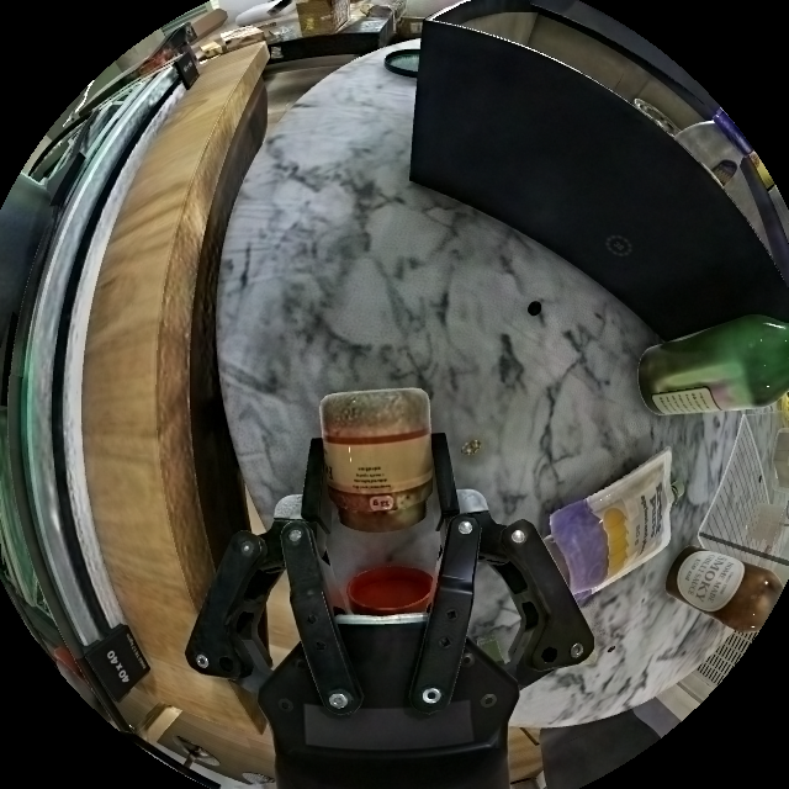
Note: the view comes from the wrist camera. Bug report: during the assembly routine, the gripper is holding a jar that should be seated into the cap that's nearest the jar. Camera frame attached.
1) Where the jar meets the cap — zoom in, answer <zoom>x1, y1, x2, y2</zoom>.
<zoom>210, 320, 560, 670</zoom>
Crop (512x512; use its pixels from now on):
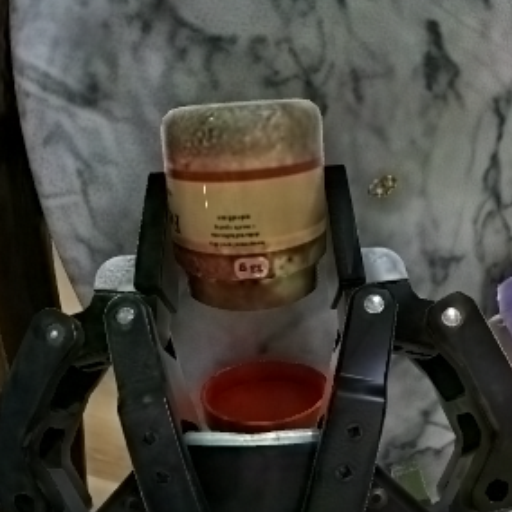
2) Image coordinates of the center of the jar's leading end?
[253, 280]
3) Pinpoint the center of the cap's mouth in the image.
[264, 388]
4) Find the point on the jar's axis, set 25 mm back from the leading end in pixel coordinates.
[247, 201]
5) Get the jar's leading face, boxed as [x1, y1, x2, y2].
[187, 257, 318, 311]
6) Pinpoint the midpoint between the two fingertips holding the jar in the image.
[246, 182]
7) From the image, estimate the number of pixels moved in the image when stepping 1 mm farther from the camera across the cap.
1.5
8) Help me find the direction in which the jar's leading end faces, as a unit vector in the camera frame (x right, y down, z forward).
[0.06, 1.00, 0.03]
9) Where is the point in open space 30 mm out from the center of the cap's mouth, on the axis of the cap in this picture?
[257, 308]
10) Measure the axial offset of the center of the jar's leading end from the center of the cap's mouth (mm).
40.4
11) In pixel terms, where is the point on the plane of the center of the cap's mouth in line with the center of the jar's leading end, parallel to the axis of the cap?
[263, 393]
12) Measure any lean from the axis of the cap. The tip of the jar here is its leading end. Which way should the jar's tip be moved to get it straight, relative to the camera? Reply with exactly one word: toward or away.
toward
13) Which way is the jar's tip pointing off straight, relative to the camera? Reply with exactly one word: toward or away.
away
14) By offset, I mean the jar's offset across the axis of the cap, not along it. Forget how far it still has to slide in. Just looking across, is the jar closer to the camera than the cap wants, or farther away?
closer
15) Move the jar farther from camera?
Yes
